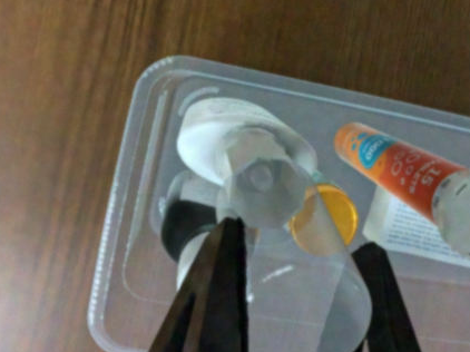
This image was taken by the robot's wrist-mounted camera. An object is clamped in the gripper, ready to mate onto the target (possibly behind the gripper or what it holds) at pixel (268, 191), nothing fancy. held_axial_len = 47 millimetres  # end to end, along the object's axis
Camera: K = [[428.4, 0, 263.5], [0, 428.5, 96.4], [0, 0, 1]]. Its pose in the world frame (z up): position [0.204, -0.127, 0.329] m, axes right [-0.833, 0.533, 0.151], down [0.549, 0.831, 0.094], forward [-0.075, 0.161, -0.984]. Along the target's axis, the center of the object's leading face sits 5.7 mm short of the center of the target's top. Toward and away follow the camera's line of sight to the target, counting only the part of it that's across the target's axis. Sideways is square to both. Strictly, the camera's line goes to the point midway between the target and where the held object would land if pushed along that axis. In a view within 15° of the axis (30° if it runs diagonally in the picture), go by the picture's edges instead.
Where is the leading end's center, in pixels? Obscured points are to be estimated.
(267, 204)
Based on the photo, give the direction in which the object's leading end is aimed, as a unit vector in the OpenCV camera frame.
[-0.15, -0.30, 0.94]
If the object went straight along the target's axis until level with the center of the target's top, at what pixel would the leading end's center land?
(264, 198)
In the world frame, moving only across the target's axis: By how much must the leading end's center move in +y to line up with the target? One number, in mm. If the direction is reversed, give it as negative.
-1.1
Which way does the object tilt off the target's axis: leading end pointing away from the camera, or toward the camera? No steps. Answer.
Toward
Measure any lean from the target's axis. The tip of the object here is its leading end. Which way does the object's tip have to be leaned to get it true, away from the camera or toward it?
Away
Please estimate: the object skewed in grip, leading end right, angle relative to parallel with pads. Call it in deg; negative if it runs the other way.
+0.1
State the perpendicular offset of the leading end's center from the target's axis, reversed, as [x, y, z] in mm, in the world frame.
[-2.2, -1.1, 0.0]
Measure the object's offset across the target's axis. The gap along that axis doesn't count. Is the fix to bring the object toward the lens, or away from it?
Toward the lens, 1.4 mm.
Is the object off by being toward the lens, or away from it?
Away from the lens, 1.4 mm.
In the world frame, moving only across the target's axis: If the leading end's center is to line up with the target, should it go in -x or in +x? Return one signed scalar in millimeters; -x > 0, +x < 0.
+2.2
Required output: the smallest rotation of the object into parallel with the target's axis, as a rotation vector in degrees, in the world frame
[10, -6, 0]
